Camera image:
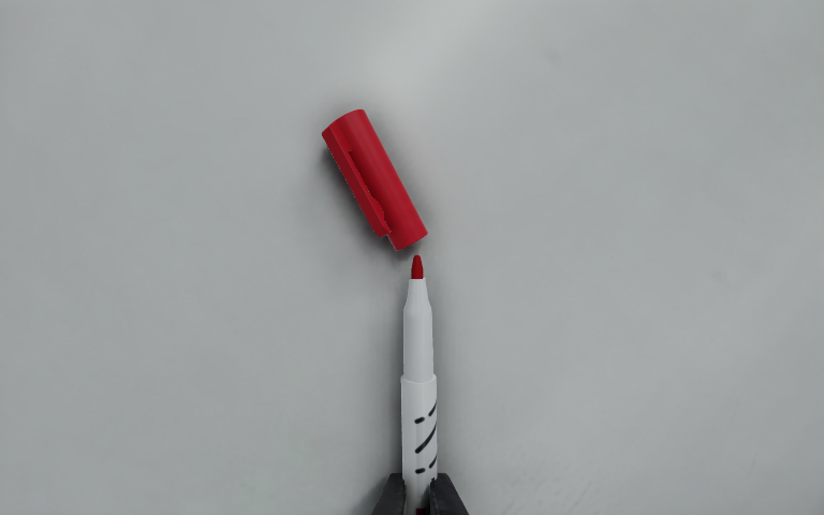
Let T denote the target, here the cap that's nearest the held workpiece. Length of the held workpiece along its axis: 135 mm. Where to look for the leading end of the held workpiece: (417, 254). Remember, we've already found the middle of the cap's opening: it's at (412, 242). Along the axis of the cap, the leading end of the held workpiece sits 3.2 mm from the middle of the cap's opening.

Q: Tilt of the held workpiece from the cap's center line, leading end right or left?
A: right

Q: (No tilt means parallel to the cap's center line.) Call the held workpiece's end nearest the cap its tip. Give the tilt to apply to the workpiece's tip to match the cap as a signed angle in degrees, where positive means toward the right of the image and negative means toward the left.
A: -28°

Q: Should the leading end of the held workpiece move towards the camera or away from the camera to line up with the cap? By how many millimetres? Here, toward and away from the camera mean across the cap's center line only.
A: Hard to tell from this view: probably between 2.0 mm away and 19.0 mm away. A closer look or another angle would help.

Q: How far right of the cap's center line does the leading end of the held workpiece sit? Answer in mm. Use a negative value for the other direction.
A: -0.6

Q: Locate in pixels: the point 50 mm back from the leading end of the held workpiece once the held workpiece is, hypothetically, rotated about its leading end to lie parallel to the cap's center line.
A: (499, 404)

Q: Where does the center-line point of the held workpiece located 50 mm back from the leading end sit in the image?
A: (419, 425)

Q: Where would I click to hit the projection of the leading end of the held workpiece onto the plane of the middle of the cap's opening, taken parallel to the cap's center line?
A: (411, 244)

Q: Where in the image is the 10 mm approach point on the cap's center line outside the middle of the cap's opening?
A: (428, 271)

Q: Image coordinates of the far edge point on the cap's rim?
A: (411, 241)
